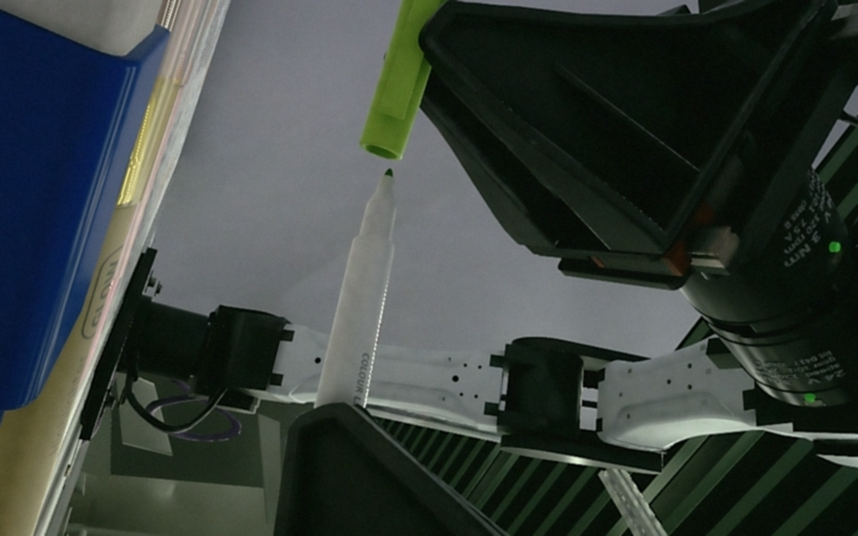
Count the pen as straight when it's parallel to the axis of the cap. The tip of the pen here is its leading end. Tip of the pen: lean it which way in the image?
Right
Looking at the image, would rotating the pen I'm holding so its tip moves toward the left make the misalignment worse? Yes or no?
Yes
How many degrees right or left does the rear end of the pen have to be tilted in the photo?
4° left.
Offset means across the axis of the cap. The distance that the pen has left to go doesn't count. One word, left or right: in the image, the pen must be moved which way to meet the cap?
left
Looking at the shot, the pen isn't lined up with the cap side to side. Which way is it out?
Right
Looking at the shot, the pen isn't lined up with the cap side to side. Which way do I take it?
Left
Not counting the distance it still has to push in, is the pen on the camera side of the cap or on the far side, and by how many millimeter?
On the far side, 6.6 mm.
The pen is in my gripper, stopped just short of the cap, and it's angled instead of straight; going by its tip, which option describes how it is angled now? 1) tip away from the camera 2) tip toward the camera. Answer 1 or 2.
1
